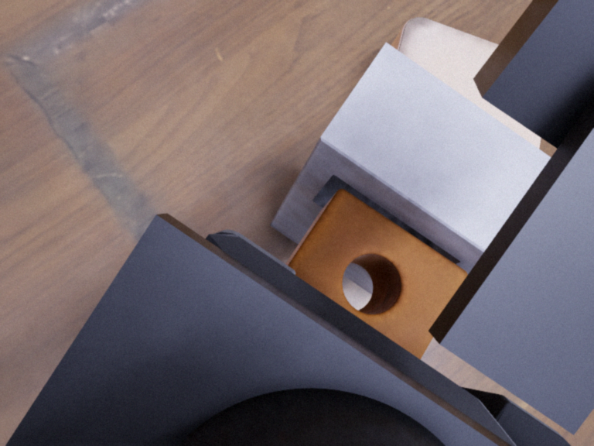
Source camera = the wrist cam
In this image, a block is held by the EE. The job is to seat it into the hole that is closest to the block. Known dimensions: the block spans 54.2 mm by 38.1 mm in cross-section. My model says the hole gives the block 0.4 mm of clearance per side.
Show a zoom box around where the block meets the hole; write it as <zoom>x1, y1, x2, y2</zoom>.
<zoom>240, 90, 530, 380</zoom>
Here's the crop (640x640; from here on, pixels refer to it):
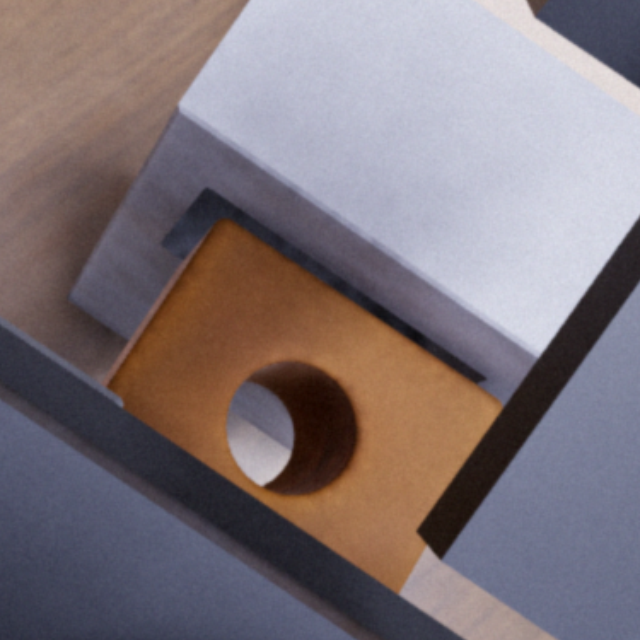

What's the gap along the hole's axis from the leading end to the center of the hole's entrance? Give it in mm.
1.7 mm

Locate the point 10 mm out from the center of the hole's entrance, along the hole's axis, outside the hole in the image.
[280, 351]

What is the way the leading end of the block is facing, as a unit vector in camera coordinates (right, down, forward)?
[0.55, -0.81, 0.19]

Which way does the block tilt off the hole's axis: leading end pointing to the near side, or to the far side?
near side

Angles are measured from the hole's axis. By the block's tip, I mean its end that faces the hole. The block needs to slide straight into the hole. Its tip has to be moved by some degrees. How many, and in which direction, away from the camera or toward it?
3 degrees, away from the camera.

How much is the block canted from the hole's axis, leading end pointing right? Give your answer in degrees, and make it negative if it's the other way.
1

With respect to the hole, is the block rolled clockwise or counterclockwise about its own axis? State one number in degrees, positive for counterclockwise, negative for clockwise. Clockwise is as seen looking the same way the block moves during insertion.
2

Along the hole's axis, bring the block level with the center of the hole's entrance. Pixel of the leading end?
[335, 316]

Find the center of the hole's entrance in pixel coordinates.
[308, 305]

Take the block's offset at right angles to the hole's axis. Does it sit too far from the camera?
No.

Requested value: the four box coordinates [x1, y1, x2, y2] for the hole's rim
[159, 185, 489, 402]

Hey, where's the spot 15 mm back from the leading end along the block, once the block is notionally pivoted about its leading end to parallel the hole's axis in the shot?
[287, 395]
